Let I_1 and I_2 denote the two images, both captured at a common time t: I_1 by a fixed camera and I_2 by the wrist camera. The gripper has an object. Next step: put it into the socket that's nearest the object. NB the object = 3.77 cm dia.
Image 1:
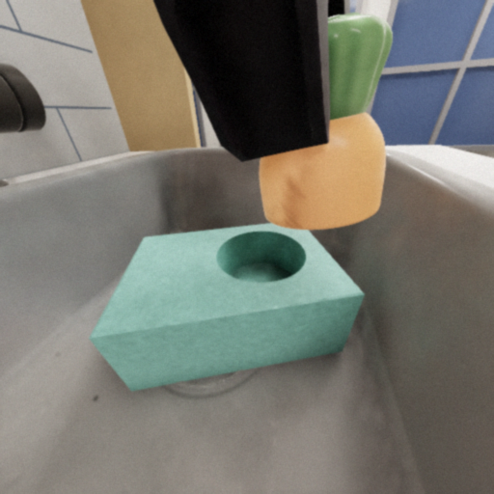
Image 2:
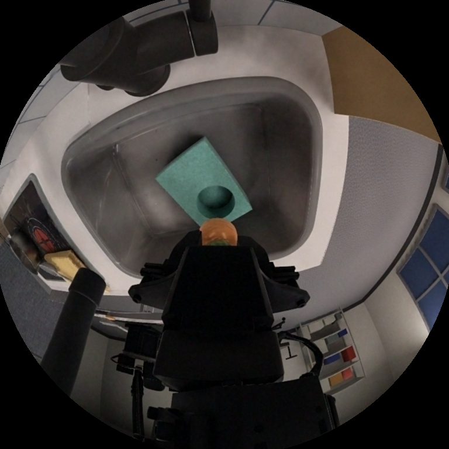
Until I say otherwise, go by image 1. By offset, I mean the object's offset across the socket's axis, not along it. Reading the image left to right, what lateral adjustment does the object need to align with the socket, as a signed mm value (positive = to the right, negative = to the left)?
-21 mm
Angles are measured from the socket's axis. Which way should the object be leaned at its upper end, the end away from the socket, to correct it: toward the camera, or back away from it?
Toward the camera
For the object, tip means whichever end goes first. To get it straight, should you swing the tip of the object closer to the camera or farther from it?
farther
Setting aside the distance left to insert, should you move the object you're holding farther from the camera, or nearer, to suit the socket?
Farther
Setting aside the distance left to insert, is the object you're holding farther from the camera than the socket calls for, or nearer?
Nearer
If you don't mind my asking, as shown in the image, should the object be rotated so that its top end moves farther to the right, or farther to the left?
Its top end should move 9° farther to the right.
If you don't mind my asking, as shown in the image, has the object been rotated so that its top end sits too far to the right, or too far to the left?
Its top end sits 9° too far to the left.
